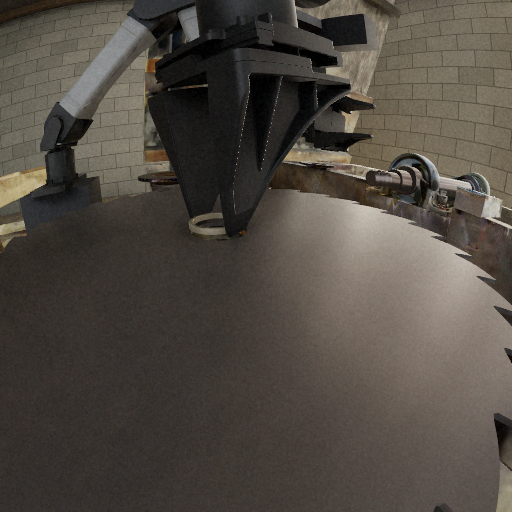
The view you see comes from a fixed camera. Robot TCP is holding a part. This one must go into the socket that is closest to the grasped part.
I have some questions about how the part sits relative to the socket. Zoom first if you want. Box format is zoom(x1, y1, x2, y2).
zoom(160, 190, 270, 300)
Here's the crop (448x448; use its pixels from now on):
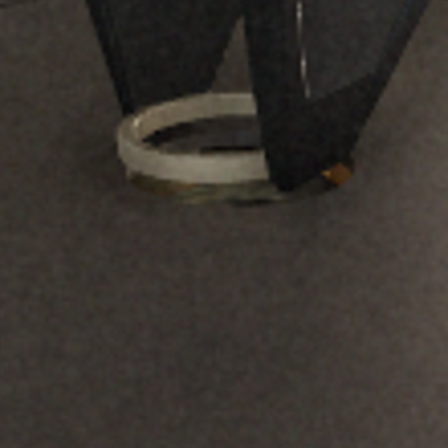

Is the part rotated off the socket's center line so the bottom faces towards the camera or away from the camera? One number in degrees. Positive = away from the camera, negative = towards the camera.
1

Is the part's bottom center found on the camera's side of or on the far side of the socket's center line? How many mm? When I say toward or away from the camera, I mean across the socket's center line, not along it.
far side, 4 mm
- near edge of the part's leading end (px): (229, 183)
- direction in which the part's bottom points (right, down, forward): [-0.01, 0.90, 0.43]
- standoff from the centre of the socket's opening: 2 mm
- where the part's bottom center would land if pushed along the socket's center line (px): (229, 156)
